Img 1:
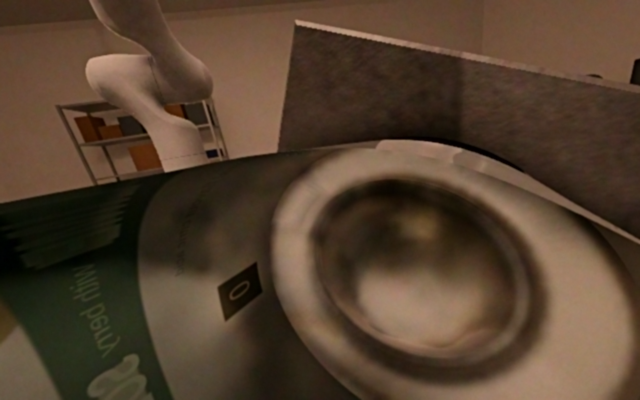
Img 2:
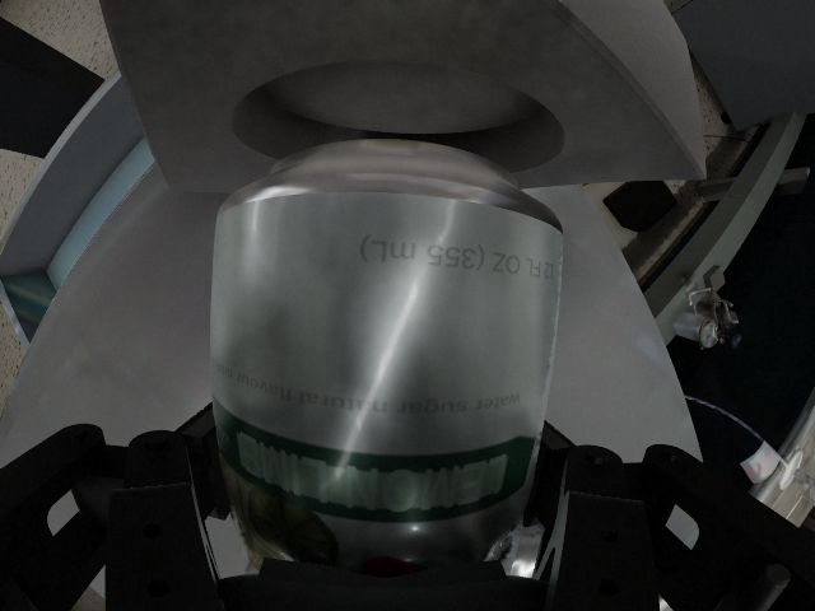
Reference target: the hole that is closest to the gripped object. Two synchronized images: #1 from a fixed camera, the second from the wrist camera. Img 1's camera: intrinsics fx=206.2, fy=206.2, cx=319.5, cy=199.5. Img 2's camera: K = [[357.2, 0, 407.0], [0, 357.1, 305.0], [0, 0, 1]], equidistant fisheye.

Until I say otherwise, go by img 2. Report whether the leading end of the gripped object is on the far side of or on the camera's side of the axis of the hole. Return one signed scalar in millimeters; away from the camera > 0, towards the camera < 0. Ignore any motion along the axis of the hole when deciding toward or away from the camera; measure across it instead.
-0.6
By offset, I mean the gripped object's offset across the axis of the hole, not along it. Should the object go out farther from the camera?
Yes
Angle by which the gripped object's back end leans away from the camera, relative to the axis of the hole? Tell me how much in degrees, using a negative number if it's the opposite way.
-5
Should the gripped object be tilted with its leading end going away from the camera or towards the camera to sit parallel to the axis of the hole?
towards
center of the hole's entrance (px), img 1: (402, 257)
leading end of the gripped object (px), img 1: (394, 274)
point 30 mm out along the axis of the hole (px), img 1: (368, 351)
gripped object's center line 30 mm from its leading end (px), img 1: (342, 390)
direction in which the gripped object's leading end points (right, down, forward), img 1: [0.53, -0.24, 0.81]
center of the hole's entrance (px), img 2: (396, 142)
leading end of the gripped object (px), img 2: (392, 182)
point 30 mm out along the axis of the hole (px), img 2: (387, 285)
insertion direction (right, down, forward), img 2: [0.06, -0.99, -0.13]
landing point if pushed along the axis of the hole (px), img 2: (395, 141)
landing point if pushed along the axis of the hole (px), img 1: (401, 256)
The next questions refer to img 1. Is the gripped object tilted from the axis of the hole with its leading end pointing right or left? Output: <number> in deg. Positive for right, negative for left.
2
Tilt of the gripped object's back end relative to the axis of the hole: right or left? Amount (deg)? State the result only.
left, 2 degrees
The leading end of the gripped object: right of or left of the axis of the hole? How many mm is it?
left, 0.4 mm
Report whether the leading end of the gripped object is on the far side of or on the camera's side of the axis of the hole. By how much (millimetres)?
camera's side, 0.5 mm
